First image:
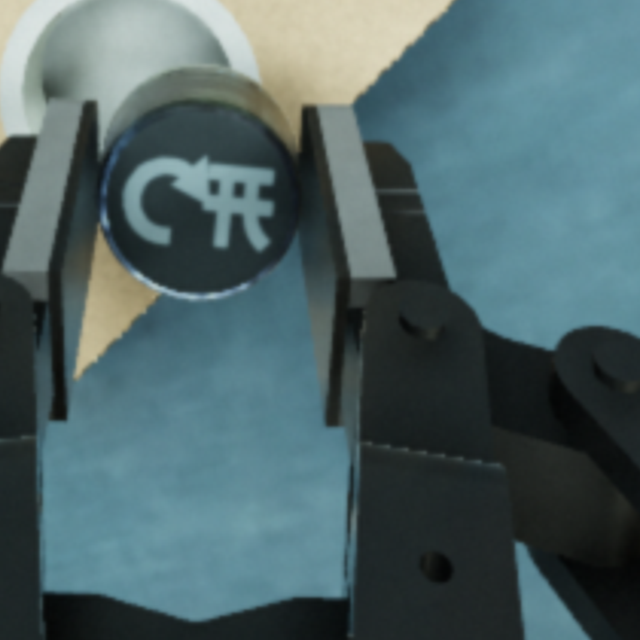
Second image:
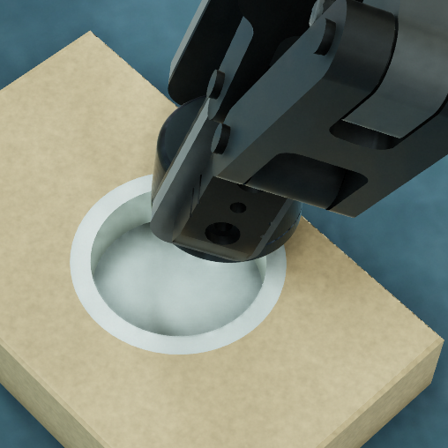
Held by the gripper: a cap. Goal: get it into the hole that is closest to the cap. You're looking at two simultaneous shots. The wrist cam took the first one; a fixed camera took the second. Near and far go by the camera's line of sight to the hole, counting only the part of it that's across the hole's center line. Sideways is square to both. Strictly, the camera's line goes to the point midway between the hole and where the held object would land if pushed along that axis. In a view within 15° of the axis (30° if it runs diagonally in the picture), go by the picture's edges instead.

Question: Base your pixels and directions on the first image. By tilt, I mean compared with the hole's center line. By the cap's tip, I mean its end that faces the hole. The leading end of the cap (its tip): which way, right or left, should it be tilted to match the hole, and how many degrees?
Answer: Right, 5.6°

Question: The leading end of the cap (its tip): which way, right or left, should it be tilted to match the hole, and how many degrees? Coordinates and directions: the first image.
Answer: Right, 5.6°

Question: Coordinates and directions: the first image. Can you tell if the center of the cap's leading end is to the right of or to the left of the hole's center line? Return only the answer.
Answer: right

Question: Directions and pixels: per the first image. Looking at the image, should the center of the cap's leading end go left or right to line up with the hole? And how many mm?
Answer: left, 15 mm

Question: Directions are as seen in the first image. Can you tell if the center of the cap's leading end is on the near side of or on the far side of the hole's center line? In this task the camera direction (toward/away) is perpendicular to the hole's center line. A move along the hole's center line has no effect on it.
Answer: far side
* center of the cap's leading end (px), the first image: (200, 158)
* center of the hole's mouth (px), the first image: (128, 96)
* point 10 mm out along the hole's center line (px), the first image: (115, 114)
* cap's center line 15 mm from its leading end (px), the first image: (198, 193)
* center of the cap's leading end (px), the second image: (226, 205)
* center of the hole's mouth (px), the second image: (179, 259)
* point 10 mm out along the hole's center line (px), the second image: (180, 232)
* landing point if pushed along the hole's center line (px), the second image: (225, 213)
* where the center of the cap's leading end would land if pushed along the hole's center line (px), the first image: (202, 152)
